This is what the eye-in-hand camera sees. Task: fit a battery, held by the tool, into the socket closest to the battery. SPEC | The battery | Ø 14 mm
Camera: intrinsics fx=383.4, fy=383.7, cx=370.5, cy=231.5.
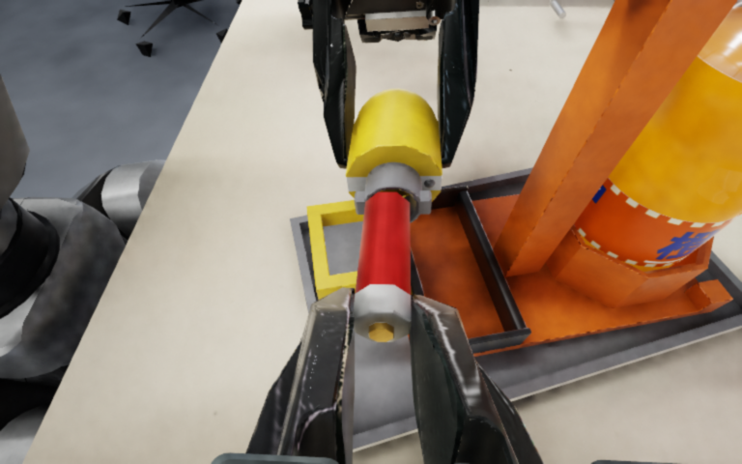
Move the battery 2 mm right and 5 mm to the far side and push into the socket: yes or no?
No. Tilt the battery's back end 4.7° to the far side, pivoting on its leading end. Then make that move, and guide it straight in.
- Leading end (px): (387, 207)
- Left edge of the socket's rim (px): (367, 206)
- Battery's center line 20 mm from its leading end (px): (385, 254)
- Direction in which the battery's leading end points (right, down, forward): [0.06, -0.71, 0.70]
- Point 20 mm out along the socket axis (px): (390, 255)
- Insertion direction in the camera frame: [0.07, -0.77, 0.64]
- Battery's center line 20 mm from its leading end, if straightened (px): (384, 257)
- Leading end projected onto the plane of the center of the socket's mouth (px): (388, 197)
